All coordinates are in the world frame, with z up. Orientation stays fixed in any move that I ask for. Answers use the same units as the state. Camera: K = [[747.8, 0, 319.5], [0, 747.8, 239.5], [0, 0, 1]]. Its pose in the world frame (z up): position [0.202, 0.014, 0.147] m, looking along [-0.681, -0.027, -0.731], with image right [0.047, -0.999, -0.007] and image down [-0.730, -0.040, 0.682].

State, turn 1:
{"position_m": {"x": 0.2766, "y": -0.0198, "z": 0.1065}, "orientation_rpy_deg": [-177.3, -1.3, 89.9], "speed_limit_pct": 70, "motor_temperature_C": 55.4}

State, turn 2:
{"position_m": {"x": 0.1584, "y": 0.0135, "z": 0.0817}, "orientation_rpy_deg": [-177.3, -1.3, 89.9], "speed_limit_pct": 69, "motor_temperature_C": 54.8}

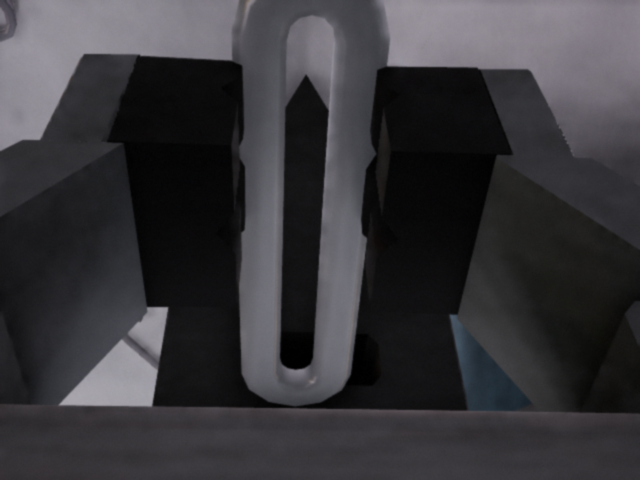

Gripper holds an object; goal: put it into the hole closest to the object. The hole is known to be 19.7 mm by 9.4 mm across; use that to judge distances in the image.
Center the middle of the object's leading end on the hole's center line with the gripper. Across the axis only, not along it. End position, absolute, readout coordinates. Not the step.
{"x": 0.1583, "y": 0.0112, "z": 0.0736}

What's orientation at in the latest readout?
[-177.3, -1.3, 89.9]
